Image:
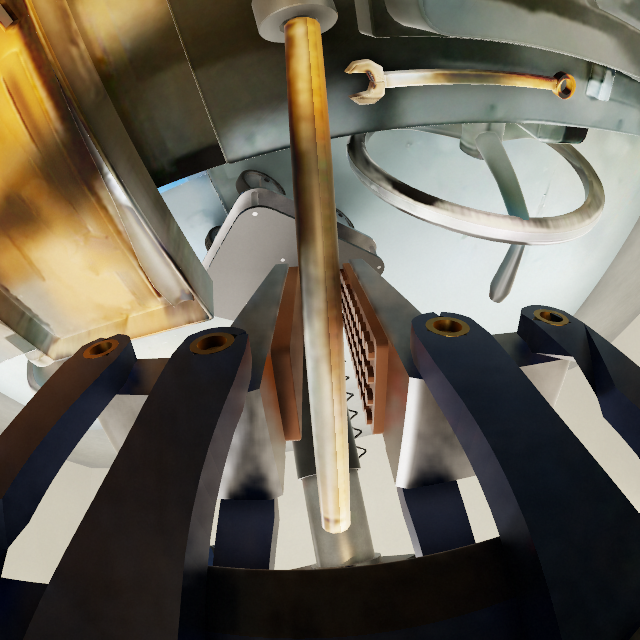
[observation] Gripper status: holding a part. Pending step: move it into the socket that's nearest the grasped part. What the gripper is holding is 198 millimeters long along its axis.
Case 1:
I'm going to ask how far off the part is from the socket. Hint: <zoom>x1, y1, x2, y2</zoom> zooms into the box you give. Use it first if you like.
<zoom>230, 0, 380, 150</zoom>
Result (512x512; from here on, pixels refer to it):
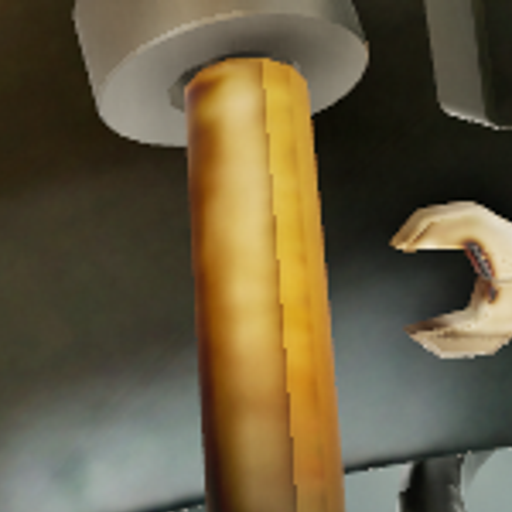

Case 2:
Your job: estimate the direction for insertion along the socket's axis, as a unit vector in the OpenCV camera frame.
[-0.23, -0.90, -0.37]

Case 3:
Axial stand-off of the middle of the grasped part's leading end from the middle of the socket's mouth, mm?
4 mm

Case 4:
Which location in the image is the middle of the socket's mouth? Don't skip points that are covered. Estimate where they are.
(234, 84)

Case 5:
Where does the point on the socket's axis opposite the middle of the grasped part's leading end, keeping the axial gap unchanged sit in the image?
(242, 112)

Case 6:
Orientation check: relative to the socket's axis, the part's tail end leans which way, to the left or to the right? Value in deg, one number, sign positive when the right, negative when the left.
-8

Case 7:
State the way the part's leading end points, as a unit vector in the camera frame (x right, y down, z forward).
[-0.07, -0.97, -0.22]

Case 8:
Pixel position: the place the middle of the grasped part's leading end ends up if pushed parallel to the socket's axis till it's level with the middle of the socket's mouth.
(237, 65)

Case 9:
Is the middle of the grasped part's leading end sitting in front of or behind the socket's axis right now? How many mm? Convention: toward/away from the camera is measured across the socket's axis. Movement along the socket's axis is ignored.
in front, 4 mm

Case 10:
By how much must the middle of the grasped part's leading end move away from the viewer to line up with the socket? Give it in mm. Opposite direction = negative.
4

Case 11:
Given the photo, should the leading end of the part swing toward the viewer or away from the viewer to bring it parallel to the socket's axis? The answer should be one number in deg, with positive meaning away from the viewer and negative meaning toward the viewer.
-11

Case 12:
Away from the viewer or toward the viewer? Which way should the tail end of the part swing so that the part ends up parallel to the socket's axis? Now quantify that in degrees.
away, 11°

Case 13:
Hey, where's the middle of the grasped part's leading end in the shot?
(245, 93)

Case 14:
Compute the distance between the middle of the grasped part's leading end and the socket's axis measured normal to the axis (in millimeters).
4 mm
